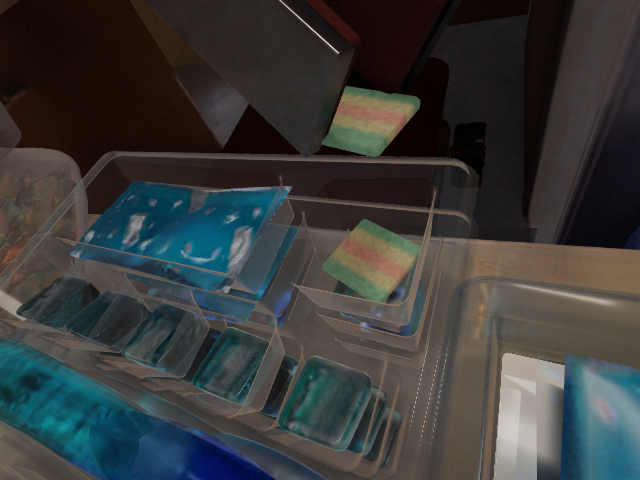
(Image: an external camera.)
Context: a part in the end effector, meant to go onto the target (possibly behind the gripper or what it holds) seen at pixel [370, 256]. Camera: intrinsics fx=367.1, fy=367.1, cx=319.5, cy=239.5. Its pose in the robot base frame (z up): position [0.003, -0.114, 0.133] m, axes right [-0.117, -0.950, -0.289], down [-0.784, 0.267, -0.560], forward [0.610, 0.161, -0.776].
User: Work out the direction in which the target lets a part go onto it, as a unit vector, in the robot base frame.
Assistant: [0.00, 0.00, -1.00]
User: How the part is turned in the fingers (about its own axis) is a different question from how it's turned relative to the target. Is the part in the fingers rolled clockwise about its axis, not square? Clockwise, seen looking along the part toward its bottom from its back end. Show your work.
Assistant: Across its bottom, its midline runs from (314,115) to (401,132)
Square in the fingers, that would run from (321,110) to (394,138)
So it's rolled about 13° counterclockwise
=> No
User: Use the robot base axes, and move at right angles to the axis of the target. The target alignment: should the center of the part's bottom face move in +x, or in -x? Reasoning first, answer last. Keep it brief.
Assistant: Move right ≈ -5.9 mm, along [0.03, -1.00, 0.00]
Move away from the camera ≈ -9.2 mm, along [1.00, 0.03, 0.00]
x: -5.9 × 0.03 + -9.2 × 1.0 = -9.4 mm
=> -x
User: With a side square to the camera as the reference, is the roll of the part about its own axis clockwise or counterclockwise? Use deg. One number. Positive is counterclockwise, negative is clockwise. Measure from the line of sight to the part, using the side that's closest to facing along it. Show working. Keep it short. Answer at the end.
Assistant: Across its bottom, its midline runs from (314,115) to (401,132)
Square to the camera, that would run from (306,128) to (405,118)
So it's rolled about 31° clockwise
=> -31
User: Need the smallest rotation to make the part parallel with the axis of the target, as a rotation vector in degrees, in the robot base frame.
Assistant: [-10, -6, 0]
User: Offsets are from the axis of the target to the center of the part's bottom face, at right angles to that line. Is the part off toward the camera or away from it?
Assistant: away
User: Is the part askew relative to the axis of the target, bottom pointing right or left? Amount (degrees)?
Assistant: Left, 10 deg
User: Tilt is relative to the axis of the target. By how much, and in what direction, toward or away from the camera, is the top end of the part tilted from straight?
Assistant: 6° away from the camera
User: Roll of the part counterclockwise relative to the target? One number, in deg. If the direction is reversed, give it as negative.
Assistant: 11
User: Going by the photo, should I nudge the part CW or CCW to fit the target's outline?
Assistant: Nudge it 11° CW.
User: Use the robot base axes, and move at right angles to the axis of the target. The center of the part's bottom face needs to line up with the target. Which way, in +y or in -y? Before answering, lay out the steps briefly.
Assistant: Move right ≈ -5.9 mm, along [0.03, -1.00, 0.00]
Move away from the camera ≈ -9.2 mm, along [1.00, 0.03, 0.00]
y: -5.9 × -1.0 + -9.2 × 0.03 = 5.6 mm
=> +y
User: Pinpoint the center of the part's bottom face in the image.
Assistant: (355,123)
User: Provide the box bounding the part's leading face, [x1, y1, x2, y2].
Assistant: [288, 95, 421, 159]
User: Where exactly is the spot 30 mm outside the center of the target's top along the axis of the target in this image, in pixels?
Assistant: (345,185)
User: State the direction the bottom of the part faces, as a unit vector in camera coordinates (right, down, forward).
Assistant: [0.13, 0.68, 0.72]
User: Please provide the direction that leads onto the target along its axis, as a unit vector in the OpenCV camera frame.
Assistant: [0.29, 0.56, 0.78]
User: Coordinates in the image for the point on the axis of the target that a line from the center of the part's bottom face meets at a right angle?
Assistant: (336,159)
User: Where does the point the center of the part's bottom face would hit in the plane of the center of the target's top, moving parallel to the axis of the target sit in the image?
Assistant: (382,226)
